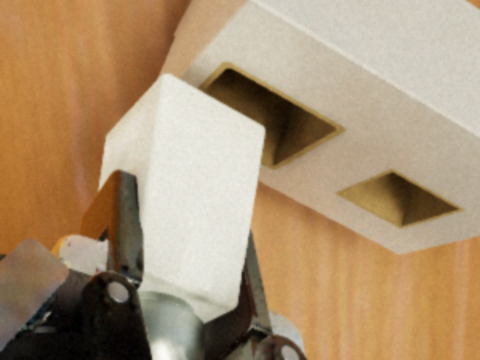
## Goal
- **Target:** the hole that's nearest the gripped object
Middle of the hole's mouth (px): x=252, y=122
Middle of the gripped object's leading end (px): x=183, y=130
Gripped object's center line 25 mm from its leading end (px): x=173, y=199
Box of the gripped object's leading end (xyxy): [105, 68, 268, 180]
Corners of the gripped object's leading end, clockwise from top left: x=165, y=68, x=268, y=126, x=198, y=180, x=105, y=134
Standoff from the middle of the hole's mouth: 9 mm
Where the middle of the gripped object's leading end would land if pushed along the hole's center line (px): x=193, y=105
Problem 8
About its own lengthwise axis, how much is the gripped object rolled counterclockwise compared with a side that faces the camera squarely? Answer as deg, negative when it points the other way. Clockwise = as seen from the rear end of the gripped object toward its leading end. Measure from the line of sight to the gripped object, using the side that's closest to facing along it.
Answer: -28
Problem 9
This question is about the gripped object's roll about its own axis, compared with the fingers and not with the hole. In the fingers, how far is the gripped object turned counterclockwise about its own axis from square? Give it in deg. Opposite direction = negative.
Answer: -2
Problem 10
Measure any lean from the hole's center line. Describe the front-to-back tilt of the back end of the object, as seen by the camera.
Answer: Leaning toward the camera
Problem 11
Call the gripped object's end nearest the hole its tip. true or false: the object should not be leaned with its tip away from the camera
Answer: true
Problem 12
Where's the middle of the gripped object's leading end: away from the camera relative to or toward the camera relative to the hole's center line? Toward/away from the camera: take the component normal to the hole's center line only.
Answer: Away
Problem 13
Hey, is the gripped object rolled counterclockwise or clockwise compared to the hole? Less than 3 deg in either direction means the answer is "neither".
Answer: Clockwise
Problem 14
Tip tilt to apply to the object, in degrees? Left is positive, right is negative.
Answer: -10°
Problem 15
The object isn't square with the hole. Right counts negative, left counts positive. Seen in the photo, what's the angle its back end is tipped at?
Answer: -10°
